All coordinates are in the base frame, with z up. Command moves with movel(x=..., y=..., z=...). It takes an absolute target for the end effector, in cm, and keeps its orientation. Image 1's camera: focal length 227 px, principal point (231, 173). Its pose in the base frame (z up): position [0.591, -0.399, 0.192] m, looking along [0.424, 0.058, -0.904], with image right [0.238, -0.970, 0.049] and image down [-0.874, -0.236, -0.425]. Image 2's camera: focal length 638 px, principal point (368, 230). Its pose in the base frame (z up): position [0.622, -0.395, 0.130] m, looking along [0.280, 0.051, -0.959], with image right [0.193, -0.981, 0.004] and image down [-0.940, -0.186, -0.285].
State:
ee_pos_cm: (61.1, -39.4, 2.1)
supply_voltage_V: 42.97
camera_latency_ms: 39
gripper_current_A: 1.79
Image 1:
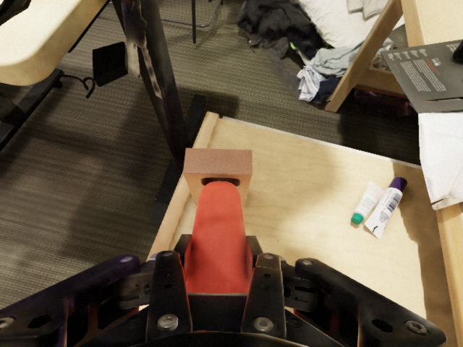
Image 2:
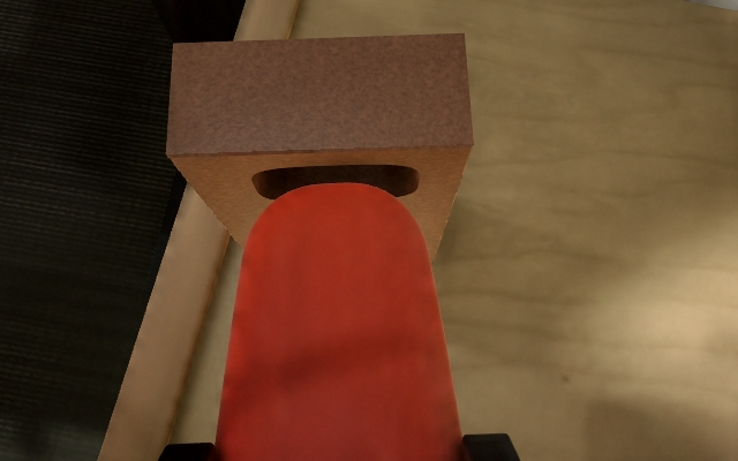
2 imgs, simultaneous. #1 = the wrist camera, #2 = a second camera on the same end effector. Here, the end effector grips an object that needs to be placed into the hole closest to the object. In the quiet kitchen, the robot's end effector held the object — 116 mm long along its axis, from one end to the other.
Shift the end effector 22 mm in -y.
movel(x=61.1, y=-41.6, z=2.1)
